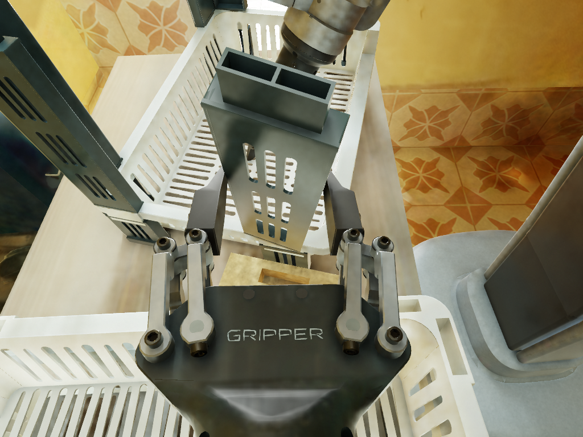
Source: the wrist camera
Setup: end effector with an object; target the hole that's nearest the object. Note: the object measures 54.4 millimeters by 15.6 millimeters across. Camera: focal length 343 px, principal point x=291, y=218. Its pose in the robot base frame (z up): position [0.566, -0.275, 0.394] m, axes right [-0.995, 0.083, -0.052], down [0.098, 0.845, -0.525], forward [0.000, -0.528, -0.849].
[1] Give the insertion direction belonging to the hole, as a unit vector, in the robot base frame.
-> [0.00, 0.00, -1.00]
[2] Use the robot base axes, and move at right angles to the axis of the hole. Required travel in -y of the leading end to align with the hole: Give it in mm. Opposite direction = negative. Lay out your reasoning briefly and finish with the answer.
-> Move right ≈ 1.5 mm, along [-0.99, -0.11, 0.00]
Move away from the camera ≈ -14.7 mm, along [0.11, -0.99, 0.00]
y: 1.5 × -0.11 + -14.7 × -0.99 = 14.4 mm
Answer: -14.4
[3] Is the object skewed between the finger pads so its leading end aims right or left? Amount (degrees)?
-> 0 degrees
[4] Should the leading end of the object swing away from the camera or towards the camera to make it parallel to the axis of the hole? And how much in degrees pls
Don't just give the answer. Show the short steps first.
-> Leading end at x=274, y=239
50 mm back along its center line: x=274, y=225
If it were straight, that would be at x=269, y=211
The difference has a component of 13.6 px towards the camera
At about 1.01 px/mm, that's 13.6 / 1.01 = 13.5 mm
Its rear end leans asin(13.5 / 50) = 16° that way, so its leading end points away from the camera
Answer: Towards, 16 degrees
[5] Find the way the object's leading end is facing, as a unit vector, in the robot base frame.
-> [0.08, -0.26, -0.96]
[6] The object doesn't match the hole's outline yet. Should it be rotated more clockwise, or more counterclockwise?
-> It should be rotated more counterclockwise.
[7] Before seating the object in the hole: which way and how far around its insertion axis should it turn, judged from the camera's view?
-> counterclockwise 5°
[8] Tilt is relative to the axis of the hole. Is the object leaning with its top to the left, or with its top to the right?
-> Top to the right
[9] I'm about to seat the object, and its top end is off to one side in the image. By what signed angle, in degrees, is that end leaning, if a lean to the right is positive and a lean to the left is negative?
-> 3°
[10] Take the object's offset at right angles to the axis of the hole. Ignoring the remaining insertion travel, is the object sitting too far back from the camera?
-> Yes.
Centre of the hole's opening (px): x=283, y=280
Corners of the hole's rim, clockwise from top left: x=262, y=268, x=310, y=278, x=306, y=292, x=257, y=281
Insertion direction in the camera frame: [0.05, 0.53, 0.85]
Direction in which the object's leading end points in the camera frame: [-0.05, 0.29, 0.96]
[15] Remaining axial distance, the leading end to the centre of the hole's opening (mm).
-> Unclear at this size: about 51 to 91 mm. A closer look would settle it.
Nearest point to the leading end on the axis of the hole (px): x=278, y=252
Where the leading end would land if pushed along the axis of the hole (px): x=280, y=268
